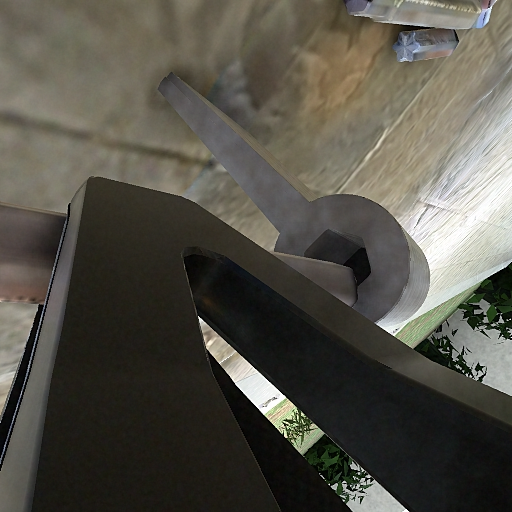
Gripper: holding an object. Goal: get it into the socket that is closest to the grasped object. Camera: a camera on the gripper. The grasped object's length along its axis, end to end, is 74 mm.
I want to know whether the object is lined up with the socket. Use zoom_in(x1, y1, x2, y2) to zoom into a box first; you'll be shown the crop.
zoom_in(230, 160, 430, 360)
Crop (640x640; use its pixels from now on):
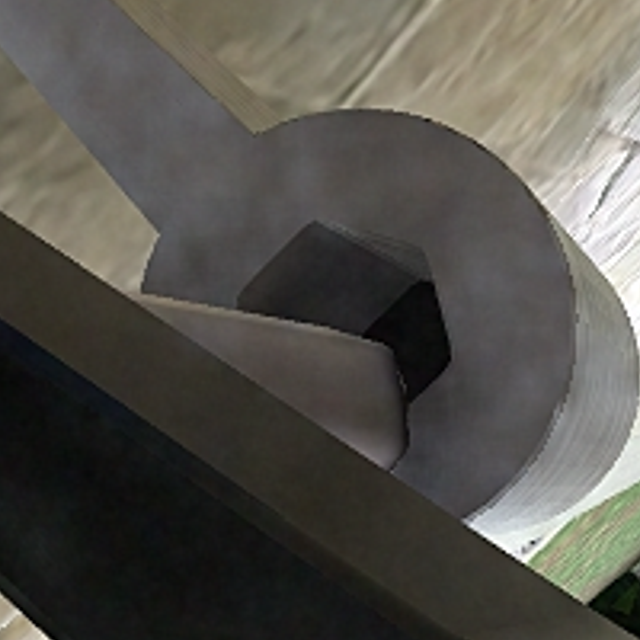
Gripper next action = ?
Tilt the object's tail end 23° right and 3° down in the image, pivoting on its leading end. Move the object 1 mm left and 6 mm up in the image. Then push it straight in.
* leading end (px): (342, 419)
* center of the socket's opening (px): (340, 328)
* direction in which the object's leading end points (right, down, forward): [0.73, 0.12, 0.67]
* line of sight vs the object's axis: 38°
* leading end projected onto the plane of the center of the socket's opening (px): (358, 422)
